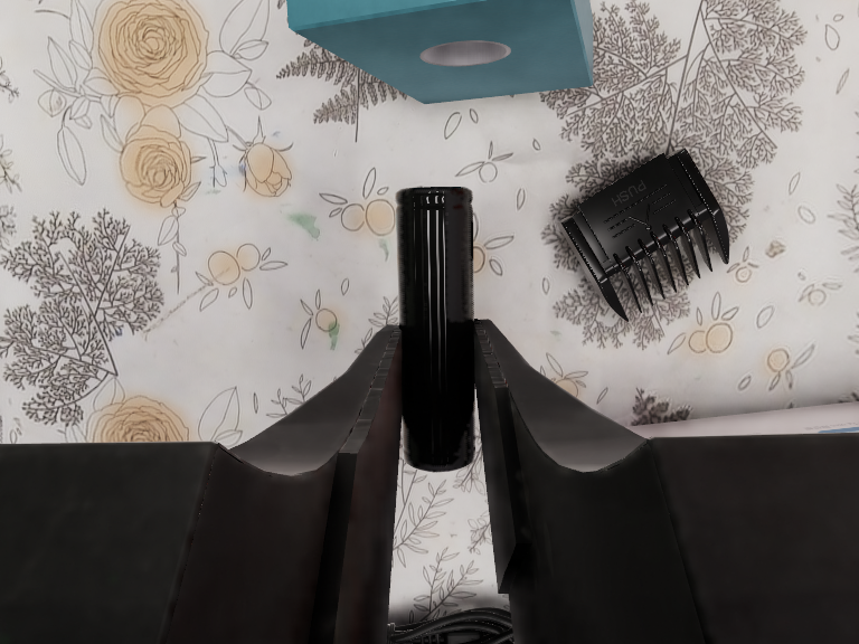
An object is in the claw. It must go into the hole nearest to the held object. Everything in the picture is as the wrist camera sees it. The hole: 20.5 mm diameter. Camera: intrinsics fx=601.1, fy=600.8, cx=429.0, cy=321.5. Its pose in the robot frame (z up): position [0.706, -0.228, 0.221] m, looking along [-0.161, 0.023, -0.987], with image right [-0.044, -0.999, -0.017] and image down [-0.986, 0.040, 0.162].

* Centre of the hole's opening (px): [465, 54]
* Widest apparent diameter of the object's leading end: 78 px
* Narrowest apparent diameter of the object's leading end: 5 px
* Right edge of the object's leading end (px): [472, 187]
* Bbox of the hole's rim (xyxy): [424, 42, 506, 65]
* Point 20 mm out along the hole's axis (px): [467, 137]
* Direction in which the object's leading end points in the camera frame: [-0.02, -0.99, -0.16]
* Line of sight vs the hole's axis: 75°
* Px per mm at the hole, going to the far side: 1.1
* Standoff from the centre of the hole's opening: 33.4 mm
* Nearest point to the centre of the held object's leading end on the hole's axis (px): [469, 190]
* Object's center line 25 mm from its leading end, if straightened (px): [438, 294]
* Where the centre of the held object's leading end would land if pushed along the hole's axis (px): [427, 37]
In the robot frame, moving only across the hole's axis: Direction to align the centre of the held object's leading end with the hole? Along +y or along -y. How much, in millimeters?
9.2 mm -y
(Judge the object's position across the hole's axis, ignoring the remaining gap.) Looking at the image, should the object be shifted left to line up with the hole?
No
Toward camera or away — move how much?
15.4 mm away from the camera.
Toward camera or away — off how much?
15.4 mm toward the camera.
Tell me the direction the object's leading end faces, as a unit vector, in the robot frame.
[1.00, -0.02, 0.00]
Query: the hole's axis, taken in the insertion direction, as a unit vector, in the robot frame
[1.00, 0.00, 0.00]
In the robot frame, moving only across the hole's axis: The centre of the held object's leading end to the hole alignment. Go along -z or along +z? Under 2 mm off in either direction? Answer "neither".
-z
